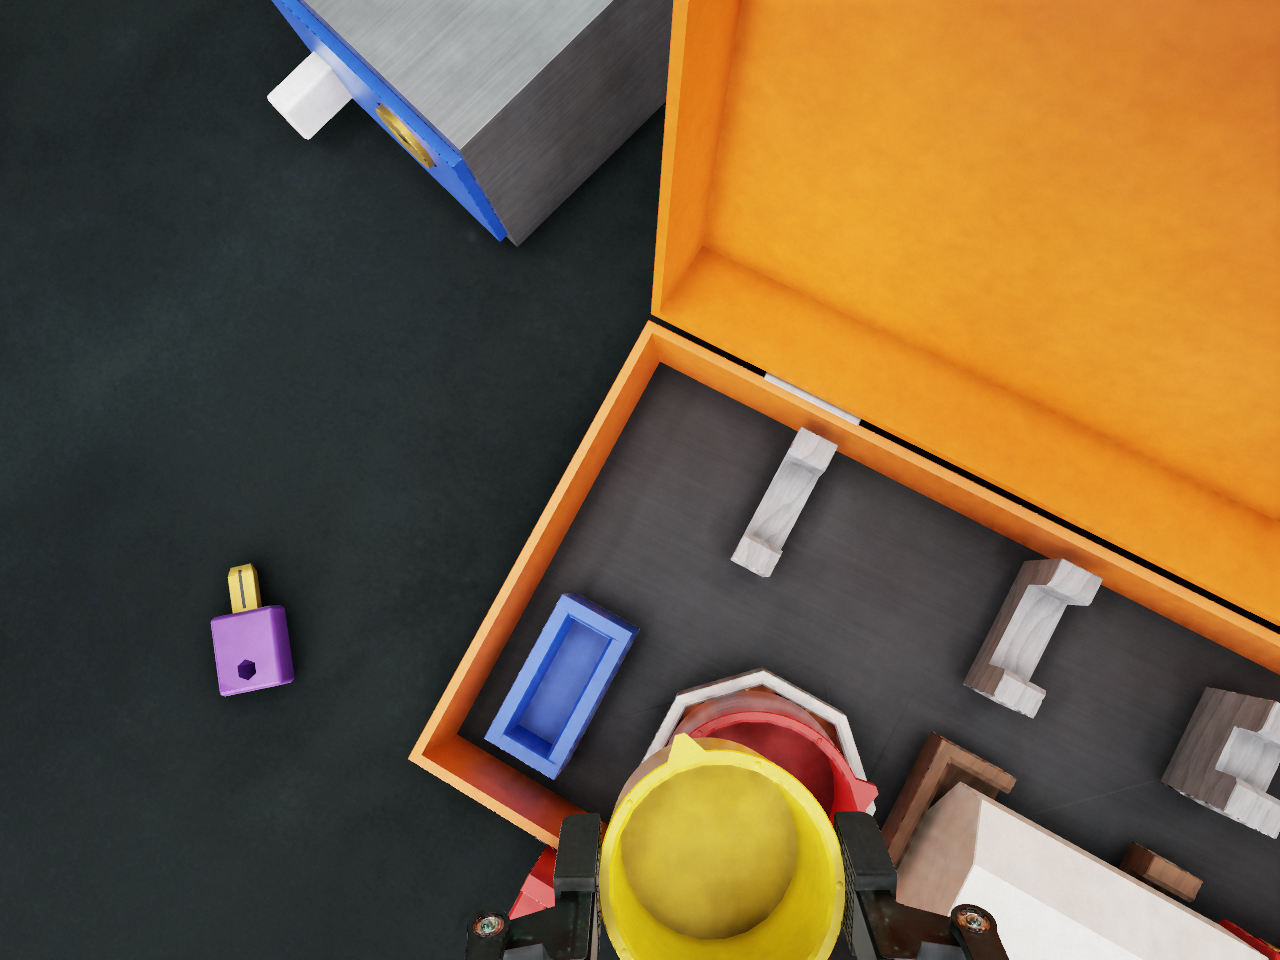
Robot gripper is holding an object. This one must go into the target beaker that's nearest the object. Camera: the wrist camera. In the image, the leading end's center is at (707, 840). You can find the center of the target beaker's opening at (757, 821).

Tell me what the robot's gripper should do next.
Tilt the object's back end 5° to the left and 7° away from the viewer, pivoting on its leading end. Move the object 12.6 mm to the right. Then push it straight in.
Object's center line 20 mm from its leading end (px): (713, 856)
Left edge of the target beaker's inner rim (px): (659, 824)
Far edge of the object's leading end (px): (715, 949)
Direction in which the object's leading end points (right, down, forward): [0.02, 0.25, 0.97]
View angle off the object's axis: 10°
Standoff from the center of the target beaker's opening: 14.7 mm
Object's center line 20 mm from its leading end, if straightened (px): (706, 868)
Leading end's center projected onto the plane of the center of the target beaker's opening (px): (708, 822)
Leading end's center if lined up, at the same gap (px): (759, 839)
